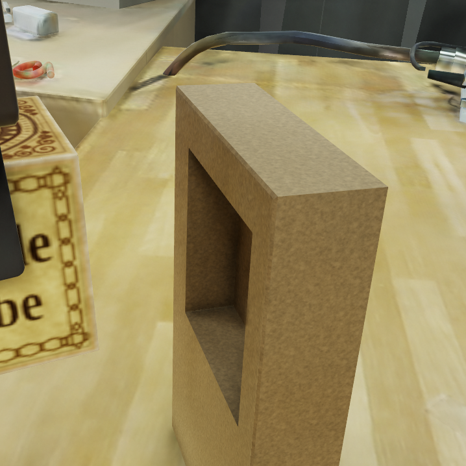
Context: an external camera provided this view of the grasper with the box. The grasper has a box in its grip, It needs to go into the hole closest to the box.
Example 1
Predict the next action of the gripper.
Tilt the box's tail end 5° up in the image and 4° away from the camera, pivoting on its leading end. Shift the box 2.4 cm down in the image and 1.2 cm toward the camera. Then push it straight in.
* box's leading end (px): (67, 217)
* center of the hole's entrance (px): (212, 280)
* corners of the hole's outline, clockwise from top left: (188, 147), (252, 232), (238, 427), (185, 312)
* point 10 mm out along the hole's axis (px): (179, 284)
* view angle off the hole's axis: 75°
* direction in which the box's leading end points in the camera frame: [0.92, -0.19, 0.36]
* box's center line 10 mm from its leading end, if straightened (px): (33, 220)
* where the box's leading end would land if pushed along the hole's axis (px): (194, 206)
